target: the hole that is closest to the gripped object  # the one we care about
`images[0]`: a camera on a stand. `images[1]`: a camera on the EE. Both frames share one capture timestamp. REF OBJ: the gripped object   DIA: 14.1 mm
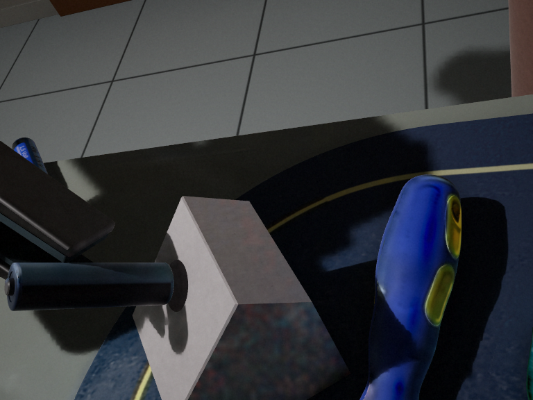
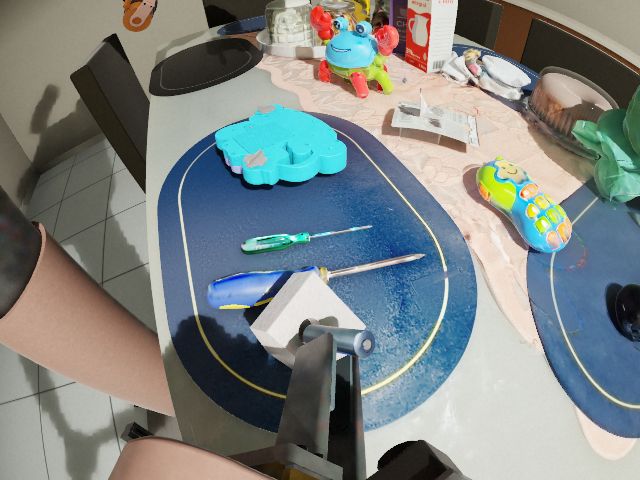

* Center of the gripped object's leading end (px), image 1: (165, 283)
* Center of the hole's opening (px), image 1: (176, 285)
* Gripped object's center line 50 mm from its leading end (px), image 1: (7, 286)
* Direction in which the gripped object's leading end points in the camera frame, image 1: [0.82, 0.06, 0.56]
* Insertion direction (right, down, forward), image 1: [0.83, 0.07, 0.56]
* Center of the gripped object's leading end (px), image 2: (312, 335)
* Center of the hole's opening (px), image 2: (310, 331)
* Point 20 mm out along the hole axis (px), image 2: (328, 334)
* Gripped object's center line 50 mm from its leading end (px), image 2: (367, 344)
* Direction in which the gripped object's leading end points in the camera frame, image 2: [-0.55, 0.16, 0.82]
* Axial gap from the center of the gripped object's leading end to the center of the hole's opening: 0.28 cm
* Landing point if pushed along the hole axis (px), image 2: (309, 335)
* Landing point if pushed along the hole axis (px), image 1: (173, 283)
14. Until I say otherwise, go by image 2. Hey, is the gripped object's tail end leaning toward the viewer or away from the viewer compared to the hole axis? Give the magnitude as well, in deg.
0°
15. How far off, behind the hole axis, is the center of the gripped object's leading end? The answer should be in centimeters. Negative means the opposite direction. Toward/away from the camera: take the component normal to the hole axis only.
-0.01
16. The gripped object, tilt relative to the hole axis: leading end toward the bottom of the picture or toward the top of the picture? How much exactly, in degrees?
0°
